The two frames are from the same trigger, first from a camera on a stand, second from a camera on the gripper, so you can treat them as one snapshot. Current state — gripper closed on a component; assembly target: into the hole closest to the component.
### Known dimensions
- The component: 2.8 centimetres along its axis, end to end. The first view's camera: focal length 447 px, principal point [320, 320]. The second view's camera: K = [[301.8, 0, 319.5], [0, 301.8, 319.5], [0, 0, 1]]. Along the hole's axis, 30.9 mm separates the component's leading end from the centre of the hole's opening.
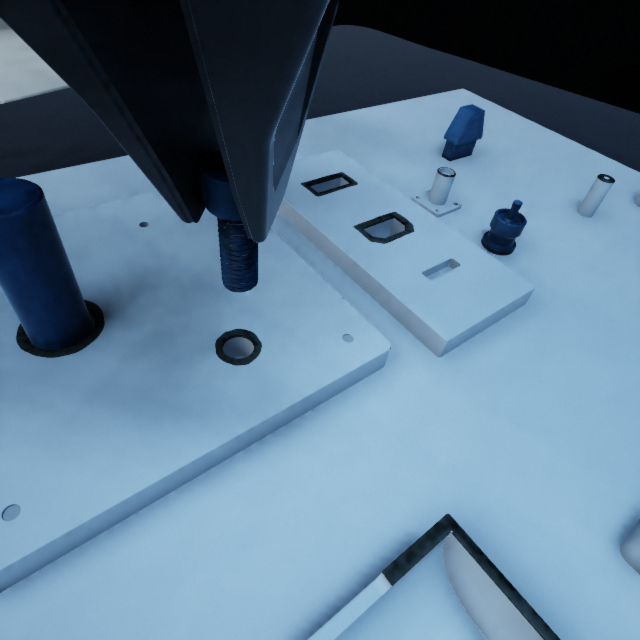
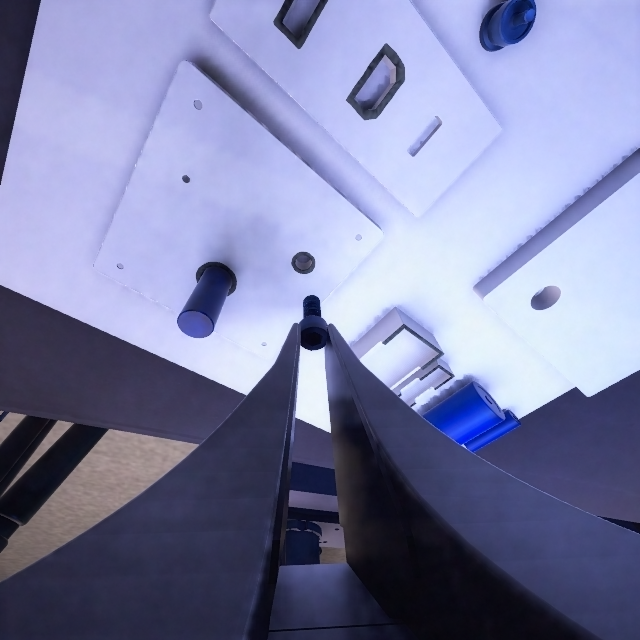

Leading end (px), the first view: [240, 280]
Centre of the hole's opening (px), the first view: [238, 346]
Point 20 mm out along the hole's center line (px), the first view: [236, 295]
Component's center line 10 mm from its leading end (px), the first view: [238, 244]
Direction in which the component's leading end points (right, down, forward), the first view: [-0.10, 0.68, 0.73]
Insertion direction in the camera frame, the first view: [-0.11, 0.69, 0.72]
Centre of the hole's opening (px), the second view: [303, 263]
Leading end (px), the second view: [311, 301]
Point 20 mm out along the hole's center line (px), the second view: [303, 280]
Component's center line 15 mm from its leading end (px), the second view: [312, 320]
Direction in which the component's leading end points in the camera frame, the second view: [-0.05, -0.59, 0.81]
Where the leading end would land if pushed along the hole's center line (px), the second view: [309, 272]
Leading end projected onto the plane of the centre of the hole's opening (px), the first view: [242, 364]
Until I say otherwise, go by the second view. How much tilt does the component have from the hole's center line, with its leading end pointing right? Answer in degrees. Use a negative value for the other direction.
0
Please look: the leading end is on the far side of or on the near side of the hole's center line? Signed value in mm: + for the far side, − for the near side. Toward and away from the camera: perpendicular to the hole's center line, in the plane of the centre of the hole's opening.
+5.7
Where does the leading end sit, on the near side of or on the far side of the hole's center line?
Far side
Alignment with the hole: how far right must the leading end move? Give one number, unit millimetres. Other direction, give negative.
-3.3
